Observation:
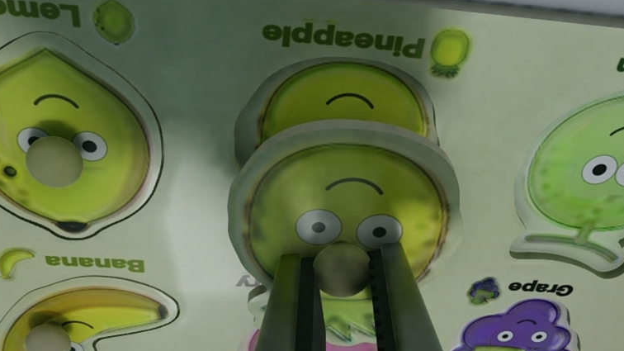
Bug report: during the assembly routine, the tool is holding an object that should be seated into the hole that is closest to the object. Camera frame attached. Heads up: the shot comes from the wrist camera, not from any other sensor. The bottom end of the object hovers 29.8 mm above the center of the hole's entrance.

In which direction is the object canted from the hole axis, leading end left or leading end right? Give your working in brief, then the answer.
Leading end at (343, 243)
10 mm back along its center line: (344, 274)
If it were straight, that would be at (346, 273)
The difference has a component of 2.1 px left
At about 4.73 px/mm, that's 2.1 / 4.73 = 0.4 mm
Its rear end leans asin(0.4 / 10) = 2° that way, so its leading end points right
=> Right
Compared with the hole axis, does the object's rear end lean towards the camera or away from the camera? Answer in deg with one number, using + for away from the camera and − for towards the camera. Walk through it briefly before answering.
If it were straight, the object would be seen about 40° from end-on
It's seen about 41° from end-on
Its rear end leans 41 - 40 = 1° away from the camera, so its leading end points towards the camera
=> 1
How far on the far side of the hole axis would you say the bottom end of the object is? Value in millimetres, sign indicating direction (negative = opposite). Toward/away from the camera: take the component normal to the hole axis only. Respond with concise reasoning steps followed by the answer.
Leading end at (343, 243), hole at (333, 175)
Gap along the axis ≈ 29.8 mm
Pushed straight in, it lands at (333, 167)
Its miss has a component of 7.6 px towards the camera
Scale that way ≈ 3.25 px/mm
Offset = 7.6 / 3.25 = 2.3 mm
=> -2.3
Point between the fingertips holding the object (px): (346, 297)
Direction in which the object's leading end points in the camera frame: [-0.01, -0.68, 0.73]
